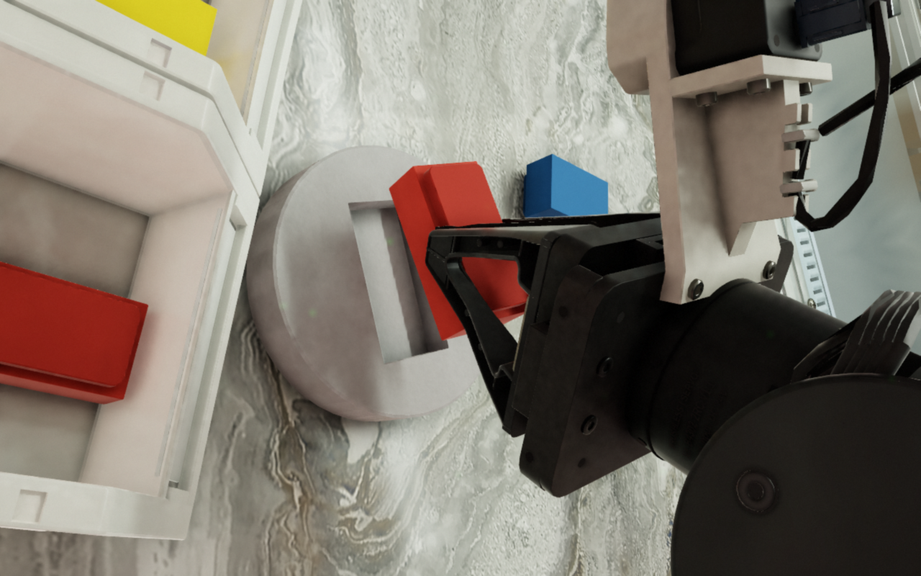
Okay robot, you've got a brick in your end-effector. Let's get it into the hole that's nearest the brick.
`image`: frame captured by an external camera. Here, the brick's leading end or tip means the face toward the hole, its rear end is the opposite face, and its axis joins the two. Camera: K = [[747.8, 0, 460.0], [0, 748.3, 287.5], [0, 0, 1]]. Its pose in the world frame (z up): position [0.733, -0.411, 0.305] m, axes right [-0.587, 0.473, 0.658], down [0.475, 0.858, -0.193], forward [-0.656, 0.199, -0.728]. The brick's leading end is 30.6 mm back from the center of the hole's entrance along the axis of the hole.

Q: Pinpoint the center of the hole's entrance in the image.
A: (400, 277)
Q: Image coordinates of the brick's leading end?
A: (446, 257)
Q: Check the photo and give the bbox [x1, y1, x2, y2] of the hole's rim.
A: [347, 198, 448, 364]
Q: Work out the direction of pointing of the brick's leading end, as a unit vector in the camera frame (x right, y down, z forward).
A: [-0.55, 0.34, 0.77]
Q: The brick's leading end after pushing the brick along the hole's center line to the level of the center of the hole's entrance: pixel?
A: (400, 273)
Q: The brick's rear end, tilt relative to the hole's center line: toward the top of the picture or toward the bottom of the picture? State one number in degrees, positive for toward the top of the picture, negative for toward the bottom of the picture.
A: +10
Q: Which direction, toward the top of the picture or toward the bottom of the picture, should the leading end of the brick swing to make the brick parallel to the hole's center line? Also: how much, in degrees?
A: Up, 10 degrees
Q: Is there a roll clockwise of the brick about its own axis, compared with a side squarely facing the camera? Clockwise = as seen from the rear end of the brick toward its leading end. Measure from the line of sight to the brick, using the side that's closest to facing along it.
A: Yes
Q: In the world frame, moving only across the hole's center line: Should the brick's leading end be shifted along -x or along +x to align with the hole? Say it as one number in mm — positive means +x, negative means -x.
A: +2
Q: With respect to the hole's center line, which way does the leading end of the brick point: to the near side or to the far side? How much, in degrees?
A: Far side, 4 degrees
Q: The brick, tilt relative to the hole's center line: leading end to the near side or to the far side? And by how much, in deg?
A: Far side, 4 degrees
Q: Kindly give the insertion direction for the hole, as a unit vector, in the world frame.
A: [0.00, 0.00, -1.00]
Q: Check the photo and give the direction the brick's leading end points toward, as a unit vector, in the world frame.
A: [-0.02, 0.18, -0.98]
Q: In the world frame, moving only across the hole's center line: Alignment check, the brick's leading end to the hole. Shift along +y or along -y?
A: +y
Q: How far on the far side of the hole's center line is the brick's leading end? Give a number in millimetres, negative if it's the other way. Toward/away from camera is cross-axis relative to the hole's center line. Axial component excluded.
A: +1
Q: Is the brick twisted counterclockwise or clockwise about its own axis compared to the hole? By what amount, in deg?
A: Counterclockwise, 1 degree
